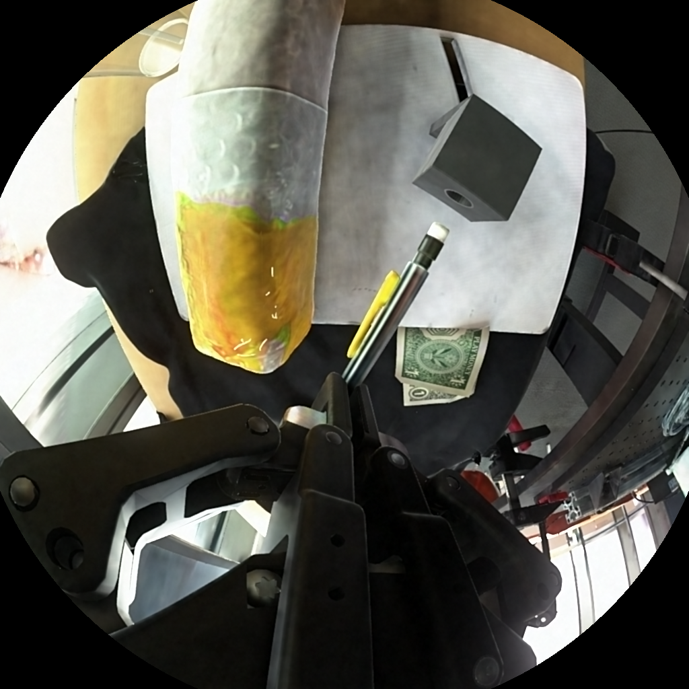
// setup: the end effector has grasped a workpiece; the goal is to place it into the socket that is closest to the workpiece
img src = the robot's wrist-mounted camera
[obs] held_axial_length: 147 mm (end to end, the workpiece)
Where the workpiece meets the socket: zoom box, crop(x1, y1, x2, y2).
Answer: crop(340, 140, 510, 310)
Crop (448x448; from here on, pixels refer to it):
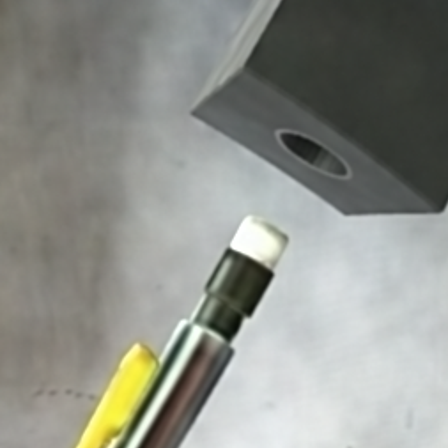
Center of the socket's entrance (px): [313, 154]
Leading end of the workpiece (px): [269, 226]
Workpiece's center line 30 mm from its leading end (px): [158, 422]
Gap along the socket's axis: 13 mm
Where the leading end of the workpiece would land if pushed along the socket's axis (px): [312, 149]
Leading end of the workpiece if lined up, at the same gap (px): [270, 230]

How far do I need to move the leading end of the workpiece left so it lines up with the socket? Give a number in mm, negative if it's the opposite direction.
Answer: 0

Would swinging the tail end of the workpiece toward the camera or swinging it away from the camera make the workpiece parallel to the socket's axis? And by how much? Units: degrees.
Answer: Away, 0.4°

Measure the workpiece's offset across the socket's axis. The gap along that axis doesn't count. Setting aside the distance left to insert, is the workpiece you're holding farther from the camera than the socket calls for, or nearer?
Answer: Nearer
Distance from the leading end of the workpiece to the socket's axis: 2 mm
